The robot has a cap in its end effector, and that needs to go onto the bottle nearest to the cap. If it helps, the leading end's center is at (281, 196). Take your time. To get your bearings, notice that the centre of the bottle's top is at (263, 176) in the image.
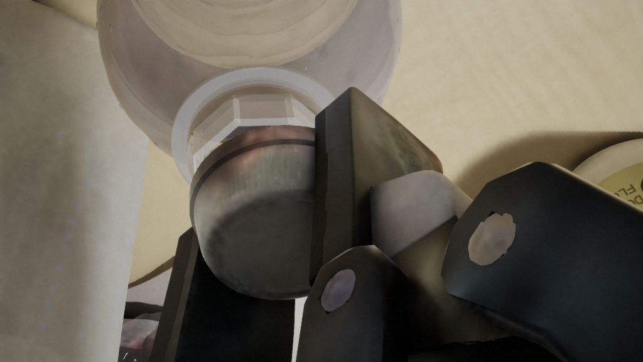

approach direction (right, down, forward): [-0.12, -0.62, 0.77]
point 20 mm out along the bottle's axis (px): (271, 260)
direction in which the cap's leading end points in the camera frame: [-0.12, -0.69, 0.71]
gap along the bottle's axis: 5.5 mm
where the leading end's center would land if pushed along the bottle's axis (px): (279, 175)
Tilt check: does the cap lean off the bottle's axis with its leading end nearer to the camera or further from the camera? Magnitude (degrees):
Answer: nearer, 5°
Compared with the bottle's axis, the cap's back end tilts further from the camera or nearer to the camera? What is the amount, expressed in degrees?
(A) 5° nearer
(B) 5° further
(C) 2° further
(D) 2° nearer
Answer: B
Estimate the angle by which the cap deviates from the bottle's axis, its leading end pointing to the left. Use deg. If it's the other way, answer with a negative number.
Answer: 0
